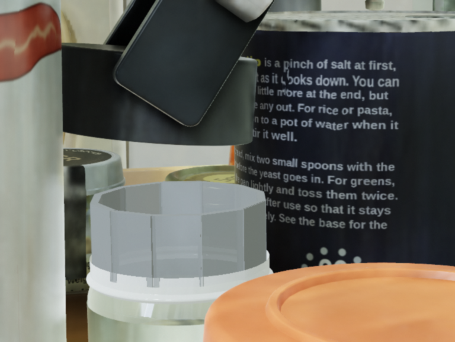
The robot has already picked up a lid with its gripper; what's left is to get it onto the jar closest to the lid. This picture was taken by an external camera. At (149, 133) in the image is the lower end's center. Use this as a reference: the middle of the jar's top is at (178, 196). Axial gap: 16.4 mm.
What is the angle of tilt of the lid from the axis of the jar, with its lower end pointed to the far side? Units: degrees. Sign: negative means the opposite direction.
-2

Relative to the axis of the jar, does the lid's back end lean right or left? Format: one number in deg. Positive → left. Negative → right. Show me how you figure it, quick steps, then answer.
Lower end at (149, 133)
10 mm back along its center line: (152, 91)
If it were straight, that would be at (148, 91)
The difference has a component of 4.0 px right
At about 4.16 px/mm, that's 4.0 / 4.16 = 1.0 mm
Its back end leans asin(1.0 / 10) = 6° that way, so its lower end points left
Final answer: -6

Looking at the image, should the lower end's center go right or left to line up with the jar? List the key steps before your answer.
Lower end at (149, 133), jar at (178, 196)
Gap along the axis ≈ 16.4 mm
Pushed straight on, it lands at (150, 199)
Its miss has a component of 27.9 px left
Scale that way ≈ 4.07 px/mm
Offset = 27.9 / 4.07 = 6.9 mm
Final answer: Right

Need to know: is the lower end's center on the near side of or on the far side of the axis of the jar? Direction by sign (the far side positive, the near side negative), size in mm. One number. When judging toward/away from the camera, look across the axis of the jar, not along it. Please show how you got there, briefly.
Lower end at (149, 133), jar at (178, 196)
Gap along the axis ≈ 16.4 mm
Pushed straight on, it lands at (150, 199)
Its miss has a component of 3.0 px to the near side
Scale that way ≈ 0.75 px/mm
Offset = 3.0 / 0.75 = 4.0 mm
Final answer: -4.0
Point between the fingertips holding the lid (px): (129, 108)
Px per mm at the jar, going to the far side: 0.7
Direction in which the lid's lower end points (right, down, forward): [-0.09, 0.99, 0.13]
